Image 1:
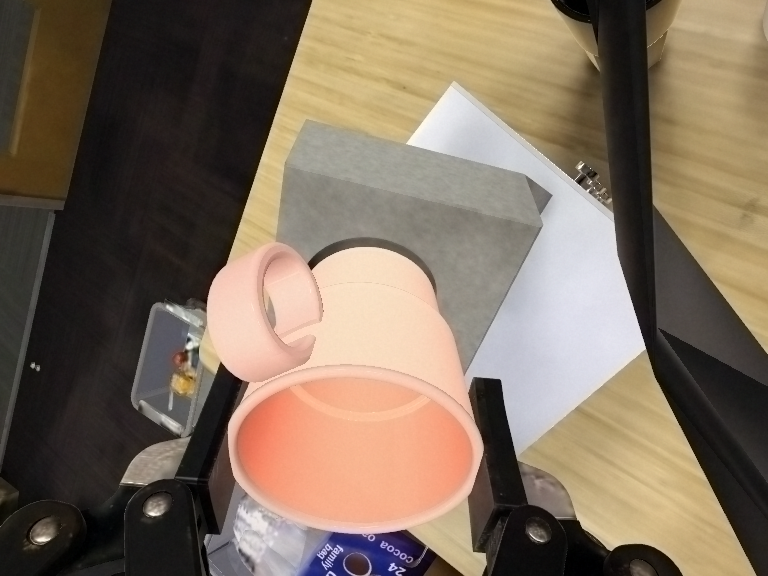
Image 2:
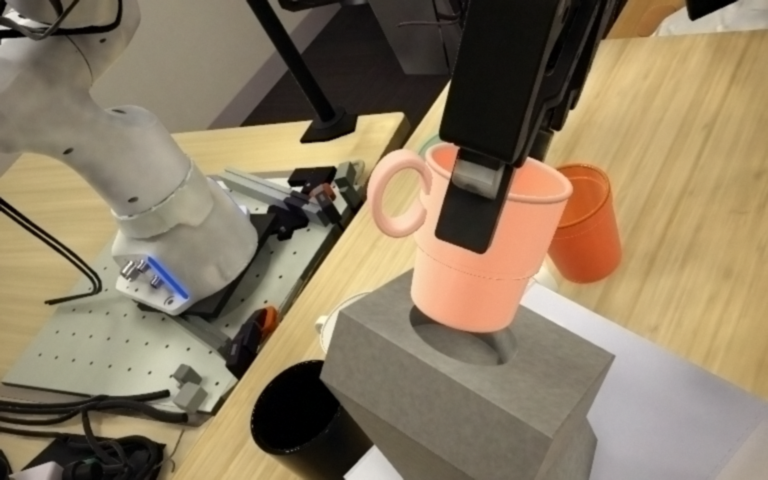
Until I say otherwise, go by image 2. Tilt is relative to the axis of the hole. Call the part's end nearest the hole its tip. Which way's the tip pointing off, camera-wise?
Toward the camera.

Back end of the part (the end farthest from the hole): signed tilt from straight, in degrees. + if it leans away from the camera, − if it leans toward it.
2°

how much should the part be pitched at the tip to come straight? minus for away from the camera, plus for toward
-2°

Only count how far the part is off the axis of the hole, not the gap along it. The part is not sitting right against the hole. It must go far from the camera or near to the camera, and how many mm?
Near to the camera, by 1.3 mm.

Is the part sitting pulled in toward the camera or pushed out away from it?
Pushed out away from the camera, 1.3 mm.

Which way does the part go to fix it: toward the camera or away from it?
Toward the camera, 1.3 mm.

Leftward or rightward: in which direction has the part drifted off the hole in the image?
Leftward

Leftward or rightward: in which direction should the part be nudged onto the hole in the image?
Rightward

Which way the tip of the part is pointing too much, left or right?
It points too much to the right.

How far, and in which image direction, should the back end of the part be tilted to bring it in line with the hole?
4° to the right

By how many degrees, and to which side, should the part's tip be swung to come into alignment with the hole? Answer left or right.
4 degrees, left
